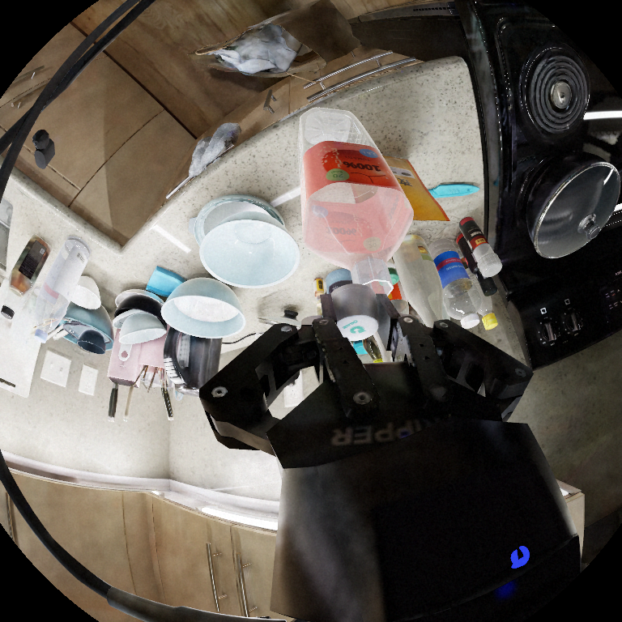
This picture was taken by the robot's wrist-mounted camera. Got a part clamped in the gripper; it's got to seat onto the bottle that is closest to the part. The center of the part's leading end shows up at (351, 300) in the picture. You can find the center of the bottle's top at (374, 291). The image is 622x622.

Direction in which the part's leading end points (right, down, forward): [-0.01, -0.79, 0.61]
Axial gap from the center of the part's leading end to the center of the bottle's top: 5.3 mm
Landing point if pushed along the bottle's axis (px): (350, 293)
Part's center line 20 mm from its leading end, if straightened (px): (356, 326)
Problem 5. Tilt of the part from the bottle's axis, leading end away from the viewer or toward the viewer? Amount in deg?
Away, 8 deg
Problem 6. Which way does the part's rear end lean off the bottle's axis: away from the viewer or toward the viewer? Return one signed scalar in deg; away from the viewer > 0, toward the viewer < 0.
-8
